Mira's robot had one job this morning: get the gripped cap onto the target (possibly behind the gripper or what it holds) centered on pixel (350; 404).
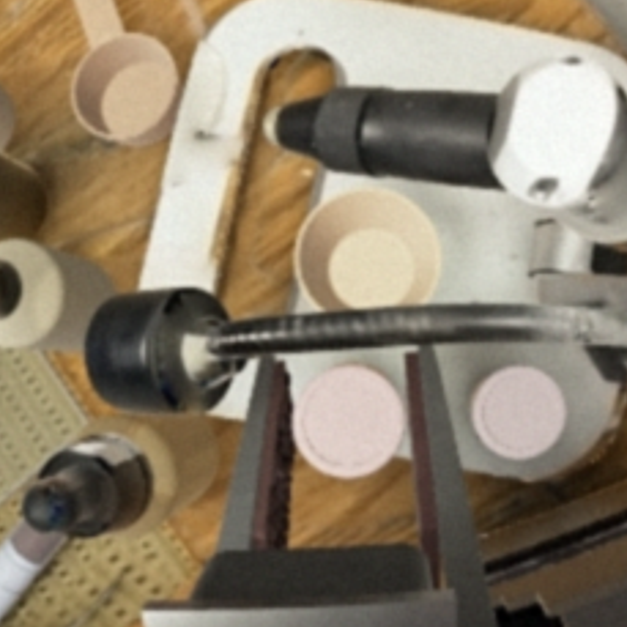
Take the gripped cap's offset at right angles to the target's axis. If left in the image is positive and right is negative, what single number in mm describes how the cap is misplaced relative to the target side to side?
-1.8 mm

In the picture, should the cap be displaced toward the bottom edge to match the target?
No

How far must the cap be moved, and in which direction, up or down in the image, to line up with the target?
2.2 mm up
